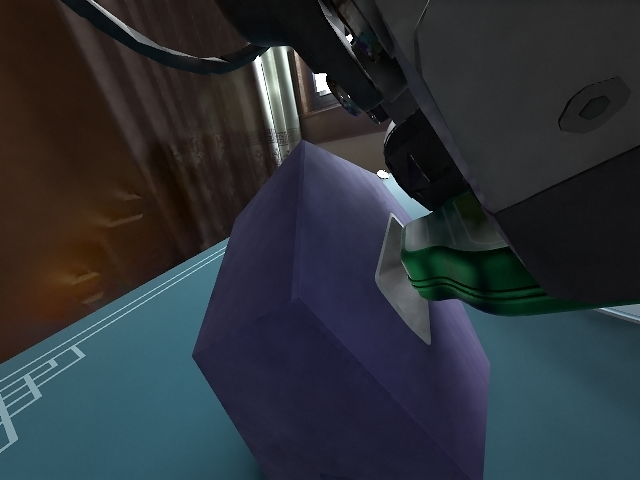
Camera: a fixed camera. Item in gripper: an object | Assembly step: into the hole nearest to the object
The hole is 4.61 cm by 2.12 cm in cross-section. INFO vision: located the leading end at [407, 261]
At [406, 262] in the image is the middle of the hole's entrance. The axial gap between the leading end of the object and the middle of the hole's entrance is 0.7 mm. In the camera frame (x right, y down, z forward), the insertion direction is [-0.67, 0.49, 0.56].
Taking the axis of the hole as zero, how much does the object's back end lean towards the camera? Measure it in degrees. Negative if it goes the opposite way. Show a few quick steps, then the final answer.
If it were straight, the object would be seen about 72° from end-on
It's seen about 77° from end-on
Its back end leans 77 - 72 = 5° away from the camera, so its leading end points towards the camera
Answer: -5
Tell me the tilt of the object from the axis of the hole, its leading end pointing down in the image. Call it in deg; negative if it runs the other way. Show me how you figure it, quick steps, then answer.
Leading end at [407, 261]
20 mm back along its center line: [477, 242]
If it were straight, that would be at [470, 230]
The difference has a component of 14.2 px down in the image
At about 3.75 px/mm, that's 14.2 / 3.75 = 3.8 mm
Its back end leans asin(3.8 / 20) = 11° that way, so its leading end points up in the image
Answer: -11
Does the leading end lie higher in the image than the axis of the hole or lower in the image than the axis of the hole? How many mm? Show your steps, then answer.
Leading end at [407, 261], hole at [406, 262]
Gap along the axis ≈ 0.7 mm
Pushed straight in, it lands at [405, 262]
Its miss has a component of 0.5 px up in the image
Scale that way ≈ 3.1 px/mm
Offset = 0.5 / 3.1 = 0.2 mm
Answer: 0.2 mm higher
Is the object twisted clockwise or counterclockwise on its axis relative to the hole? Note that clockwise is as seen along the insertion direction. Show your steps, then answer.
Across its leading end, its midline runs from [396, 241] to [416, 280]
Matched to the hole, that would run from [397, 241] to [416, 281]
So it's rolled about 2° counterclockwise
Answer: counterclockwise
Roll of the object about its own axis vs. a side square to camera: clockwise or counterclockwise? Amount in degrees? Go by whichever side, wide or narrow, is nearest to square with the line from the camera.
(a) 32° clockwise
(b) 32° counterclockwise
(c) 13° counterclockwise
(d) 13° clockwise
b
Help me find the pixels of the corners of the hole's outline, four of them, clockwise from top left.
[392, 214], [422, 251], [428, 341], [377, 282]
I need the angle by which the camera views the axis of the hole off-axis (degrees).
71
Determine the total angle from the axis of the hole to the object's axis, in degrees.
12
